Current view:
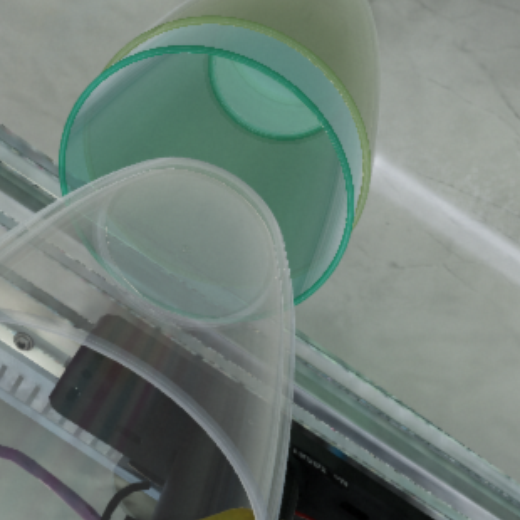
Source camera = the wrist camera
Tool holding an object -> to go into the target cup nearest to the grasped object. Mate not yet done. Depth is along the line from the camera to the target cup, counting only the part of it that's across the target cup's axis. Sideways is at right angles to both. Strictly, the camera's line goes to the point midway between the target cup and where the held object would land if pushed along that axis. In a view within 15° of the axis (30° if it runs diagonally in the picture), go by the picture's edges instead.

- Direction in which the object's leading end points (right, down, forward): [0.32, -0.53, 0.78]
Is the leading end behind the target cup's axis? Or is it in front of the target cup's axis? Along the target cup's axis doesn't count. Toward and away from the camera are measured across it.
Behind
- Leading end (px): x=187, y=246
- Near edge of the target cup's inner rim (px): x=268, y=75
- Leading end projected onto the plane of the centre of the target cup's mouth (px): x=205, y=214
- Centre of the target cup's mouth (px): x=198, y=196
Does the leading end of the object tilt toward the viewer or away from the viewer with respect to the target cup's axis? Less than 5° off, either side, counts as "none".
none
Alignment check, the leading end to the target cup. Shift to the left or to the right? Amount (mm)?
Left, 4.0 mm
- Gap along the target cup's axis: 15.5 mm
